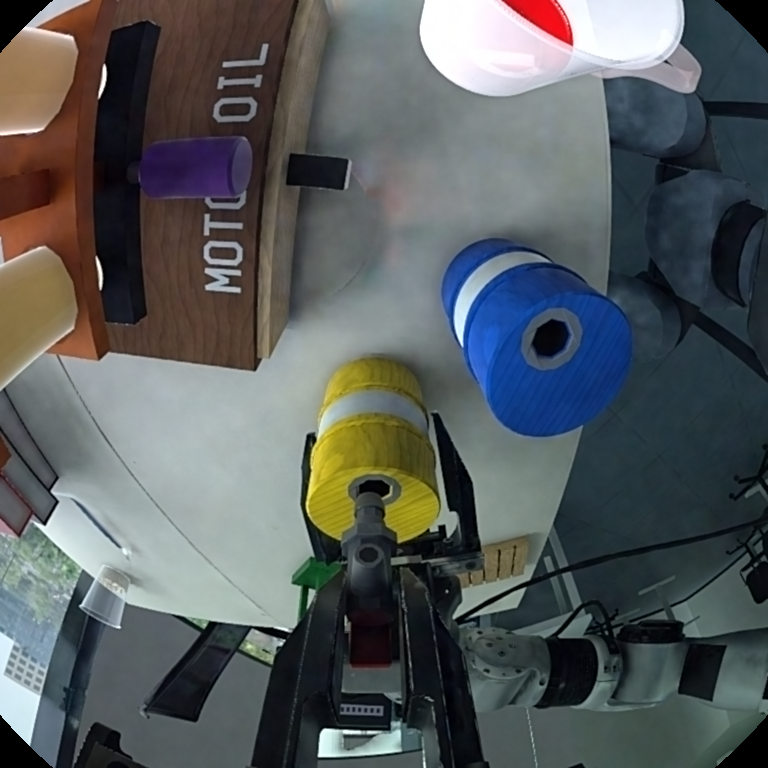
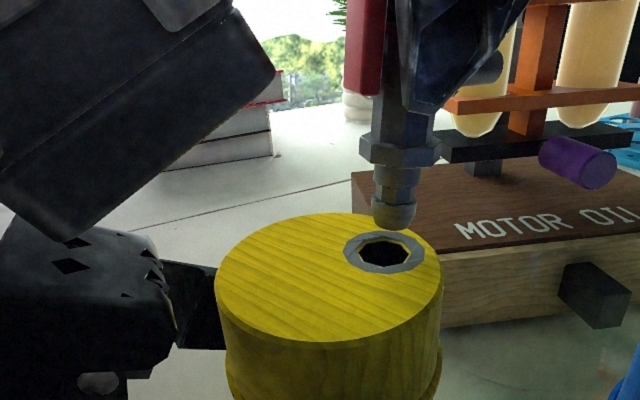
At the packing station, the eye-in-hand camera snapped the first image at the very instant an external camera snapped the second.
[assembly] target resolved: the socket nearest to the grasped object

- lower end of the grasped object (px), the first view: (369, 499)
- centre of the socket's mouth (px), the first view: (374, 491)
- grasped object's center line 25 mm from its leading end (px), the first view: (369, 552)
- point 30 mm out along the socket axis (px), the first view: (375, 555)
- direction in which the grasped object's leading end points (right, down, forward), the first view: [-0.03, -0.48, 0.88]
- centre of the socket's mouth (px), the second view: (383, 250)
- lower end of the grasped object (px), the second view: (391, 223)
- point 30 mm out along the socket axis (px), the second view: (385, 145)
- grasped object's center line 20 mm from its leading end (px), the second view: (399, 153)
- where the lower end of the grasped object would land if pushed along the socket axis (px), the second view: (390, 244)
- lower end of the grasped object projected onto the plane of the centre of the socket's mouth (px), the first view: (369, 486)
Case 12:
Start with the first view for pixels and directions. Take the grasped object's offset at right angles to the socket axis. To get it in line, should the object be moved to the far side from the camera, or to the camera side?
To the far side from the camera, 3.1 mm.
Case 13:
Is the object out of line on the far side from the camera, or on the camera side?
On the camera side, 3.1 mm.
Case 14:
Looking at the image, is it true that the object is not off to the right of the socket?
Yes
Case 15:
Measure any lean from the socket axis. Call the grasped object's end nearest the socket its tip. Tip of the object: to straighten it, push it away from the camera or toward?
Toward
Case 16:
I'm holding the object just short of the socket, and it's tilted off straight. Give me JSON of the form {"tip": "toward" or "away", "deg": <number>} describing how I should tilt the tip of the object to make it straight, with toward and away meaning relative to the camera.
{"tip": "toward", "deg": 5}
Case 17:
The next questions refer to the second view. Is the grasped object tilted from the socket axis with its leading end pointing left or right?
left
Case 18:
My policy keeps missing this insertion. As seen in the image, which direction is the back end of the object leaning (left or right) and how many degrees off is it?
Right, 4 degrees
